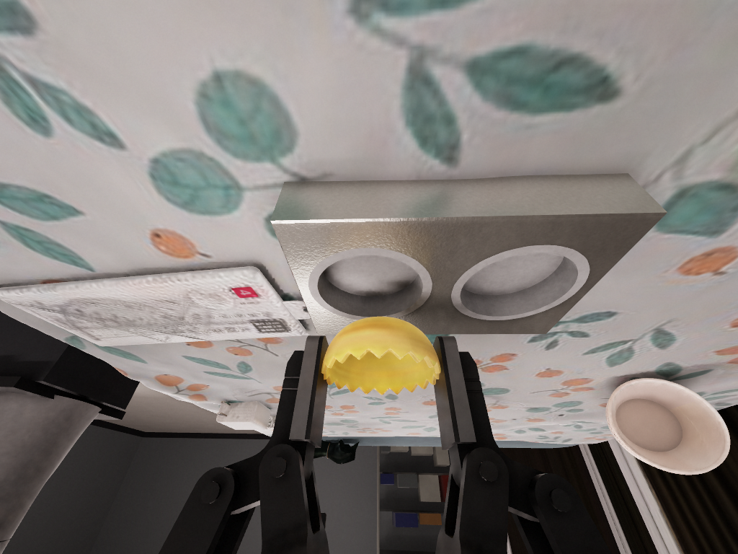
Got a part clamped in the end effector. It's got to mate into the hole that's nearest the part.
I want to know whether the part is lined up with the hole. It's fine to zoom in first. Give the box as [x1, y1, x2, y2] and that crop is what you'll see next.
[250, 170, 490, 410]
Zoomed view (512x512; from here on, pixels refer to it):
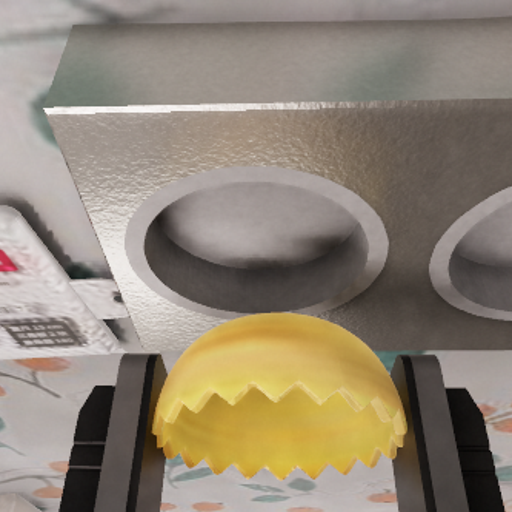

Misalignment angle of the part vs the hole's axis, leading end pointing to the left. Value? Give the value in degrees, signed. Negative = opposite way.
0

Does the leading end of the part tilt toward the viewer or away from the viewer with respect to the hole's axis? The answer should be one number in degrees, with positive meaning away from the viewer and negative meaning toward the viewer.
-1

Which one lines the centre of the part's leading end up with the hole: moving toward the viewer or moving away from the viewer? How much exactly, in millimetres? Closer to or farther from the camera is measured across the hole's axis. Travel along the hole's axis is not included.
Toward, 9 mm
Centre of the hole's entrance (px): [255, 257]
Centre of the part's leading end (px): [277, 341]
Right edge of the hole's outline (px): [367, 258]
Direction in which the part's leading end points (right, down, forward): [0.02, -0.79, 0.61]
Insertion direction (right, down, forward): [0.02, -0.79, 0.62]
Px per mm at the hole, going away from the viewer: 2.8
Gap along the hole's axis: 15 mm
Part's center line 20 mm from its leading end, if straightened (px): [278, 438]
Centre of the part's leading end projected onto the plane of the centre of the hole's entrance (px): [277, 280]
